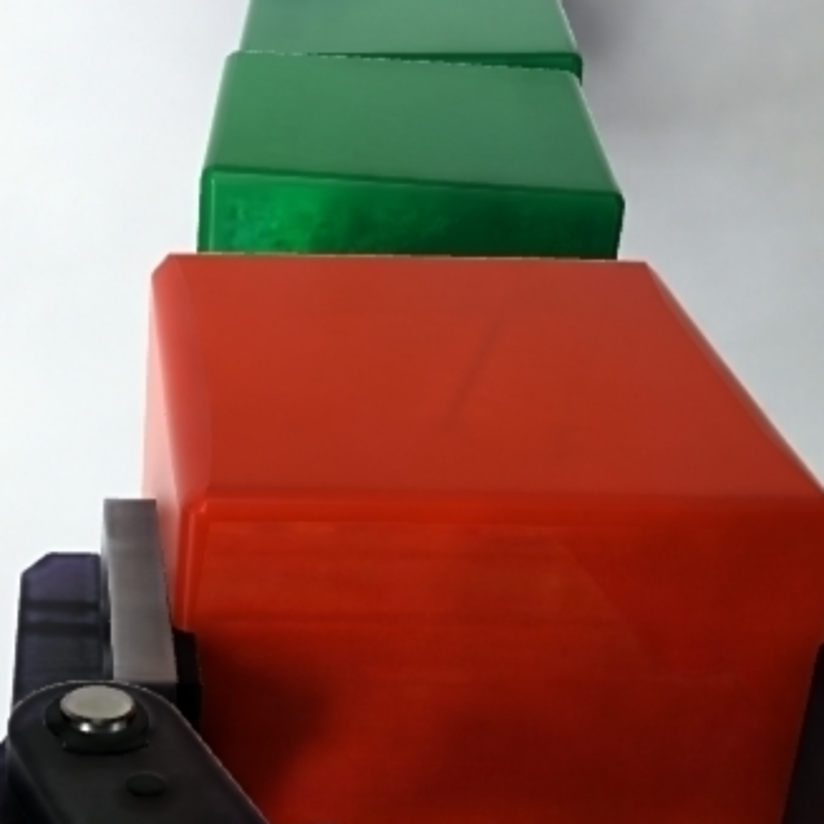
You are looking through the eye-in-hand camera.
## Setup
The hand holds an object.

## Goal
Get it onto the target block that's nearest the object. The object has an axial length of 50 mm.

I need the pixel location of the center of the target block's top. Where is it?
[393, 373]

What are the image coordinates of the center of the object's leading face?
[383, 476]

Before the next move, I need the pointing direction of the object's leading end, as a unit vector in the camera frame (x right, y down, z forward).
[-0.01, -0.39, 0.92]

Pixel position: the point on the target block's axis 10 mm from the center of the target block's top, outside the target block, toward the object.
[395, 411]

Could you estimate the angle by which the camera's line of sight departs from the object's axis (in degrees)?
30 degrees

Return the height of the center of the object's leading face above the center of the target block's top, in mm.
35.9 mm

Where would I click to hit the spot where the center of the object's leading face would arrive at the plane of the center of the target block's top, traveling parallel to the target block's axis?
[378, 330]

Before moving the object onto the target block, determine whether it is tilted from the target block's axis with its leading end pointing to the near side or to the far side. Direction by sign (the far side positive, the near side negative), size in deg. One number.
+1

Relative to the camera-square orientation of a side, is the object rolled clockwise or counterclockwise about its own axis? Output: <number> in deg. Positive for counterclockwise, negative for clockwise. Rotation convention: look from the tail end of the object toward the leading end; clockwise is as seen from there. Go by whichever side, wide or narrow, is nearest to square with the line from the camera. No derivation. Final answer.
-22

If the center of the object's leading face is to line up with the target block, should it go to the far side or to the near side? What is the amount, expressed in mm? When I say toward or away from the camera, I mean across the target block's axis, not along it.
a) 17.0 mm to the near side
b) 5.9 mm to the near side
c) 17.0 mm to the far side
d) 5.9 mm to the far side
d

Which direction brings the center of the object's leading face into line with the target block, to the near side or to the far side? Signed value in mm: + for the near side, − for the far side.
-5.9

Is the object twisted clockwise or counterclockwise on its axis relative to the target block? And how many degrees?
0 degrees

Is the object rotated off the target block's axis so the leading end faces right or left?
left

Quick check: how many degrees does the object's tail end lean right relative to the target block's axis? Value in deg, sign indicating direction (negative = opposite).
+8
